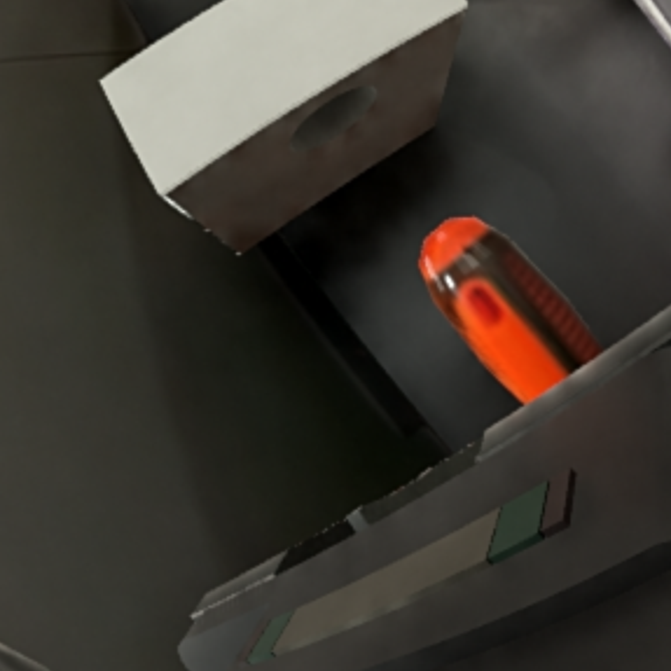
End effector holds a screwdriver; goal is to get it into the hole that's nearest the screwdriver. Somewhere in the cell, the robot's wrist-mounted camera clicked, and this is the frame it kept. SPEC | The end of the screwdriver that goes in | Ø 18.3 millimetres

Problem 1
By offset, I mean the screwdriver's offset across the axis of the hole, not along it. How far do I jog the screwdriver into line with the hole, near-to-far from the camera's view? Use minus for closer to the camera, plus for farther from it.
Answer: +4.3 mm
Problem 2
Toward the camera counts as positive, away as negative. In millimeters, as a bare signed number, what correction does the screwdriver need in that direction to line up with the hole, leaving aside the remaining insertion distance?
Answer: -4.3
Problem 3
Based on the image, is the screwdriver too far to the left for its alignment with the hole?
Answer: No
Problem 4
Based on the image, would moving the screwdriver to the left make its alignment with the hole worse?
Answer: No
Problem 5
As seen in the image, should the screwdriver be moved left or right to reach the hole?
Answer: Left
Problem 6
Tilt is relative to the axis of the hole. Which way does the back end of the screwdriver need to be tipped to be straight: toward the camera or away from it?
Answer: The back end needs to be tipped toward the camera.
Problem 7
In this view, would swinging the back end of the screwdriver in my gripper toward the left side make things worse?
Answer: No
